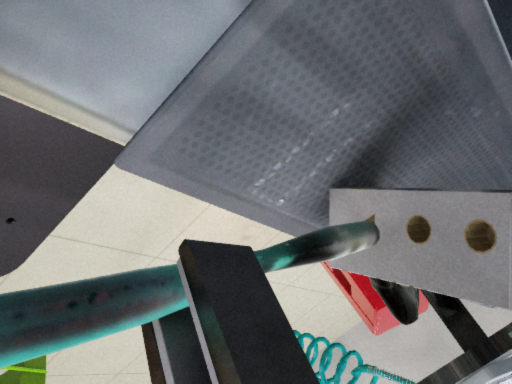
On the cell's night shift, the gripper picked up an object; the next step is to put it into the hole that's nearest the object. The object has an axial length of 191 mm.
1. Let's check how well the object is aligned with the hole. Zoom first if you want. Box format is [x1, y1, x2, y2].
[260, 160, 460, 360]
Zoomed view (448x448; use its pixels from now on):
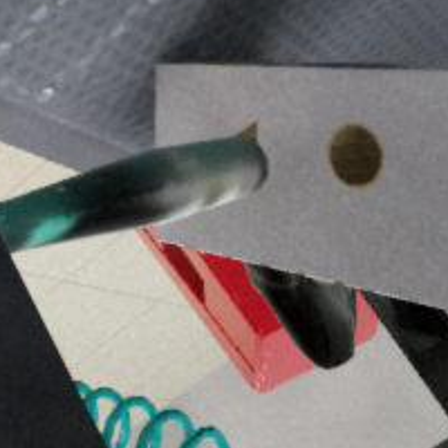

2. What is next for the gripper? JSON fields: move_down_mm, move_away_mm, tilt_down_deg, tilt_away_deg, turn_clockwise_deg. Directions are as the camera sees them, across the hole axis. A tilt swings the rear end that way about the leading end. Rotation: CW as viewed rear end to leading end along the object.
{"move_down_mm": 0.1, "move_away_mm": 0.2, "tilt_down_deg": -4, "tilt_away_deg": 18, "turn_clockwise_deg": 0}
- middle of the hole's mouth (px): [354, 155]
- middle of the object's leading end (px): [240, 165]
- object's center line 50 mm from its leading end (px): [85, 202]
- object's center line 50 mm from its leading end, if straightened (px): [11, 186]
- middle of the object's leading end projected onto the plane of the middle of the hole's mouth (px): [355, 155]
